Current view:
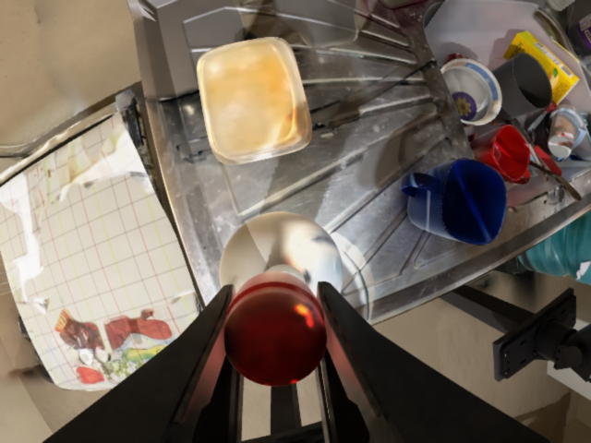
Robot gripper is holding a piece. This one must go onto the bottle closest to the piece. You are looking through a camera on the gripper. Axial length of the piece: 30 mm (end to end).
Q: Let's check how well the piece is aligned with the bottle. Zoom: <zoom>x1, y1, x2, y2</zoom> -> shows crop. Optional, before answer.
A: <zoom>200, 200, 370, 370</zoom>
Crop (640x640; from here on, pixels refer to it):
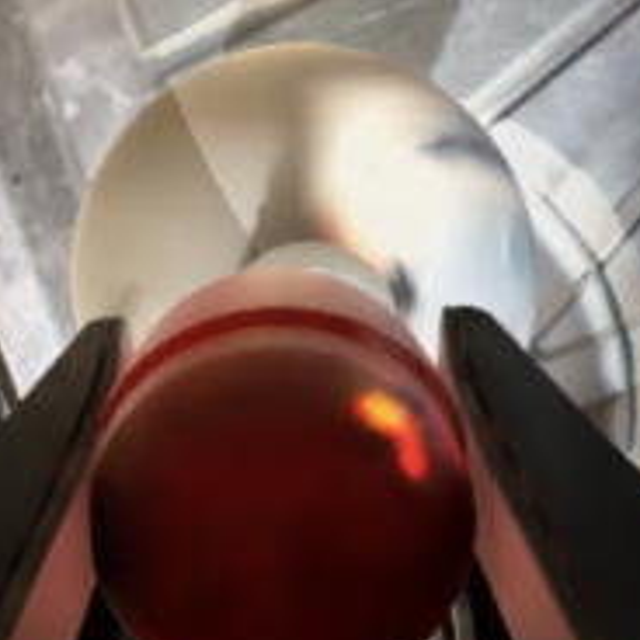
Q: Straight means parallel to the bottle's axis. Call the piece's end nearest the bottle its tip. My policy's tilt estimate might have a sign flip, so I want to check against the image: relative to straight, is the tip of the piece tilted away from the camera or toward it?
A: The tip is tilted away from the camera.
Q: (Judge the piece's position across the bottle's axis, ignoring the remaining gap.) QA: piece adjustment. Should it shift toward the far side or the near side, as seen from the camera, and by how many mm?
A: Far side, 3.3 mm
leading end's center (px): (281, 421)
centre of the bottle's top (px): (312, 363)
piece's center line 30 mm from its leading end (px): (282, 544)
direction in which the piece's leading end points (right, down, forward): [-0.07, 0.03, 1.00]
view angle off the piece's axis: 15°
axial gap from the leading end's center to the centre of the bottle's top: 28.4 mm
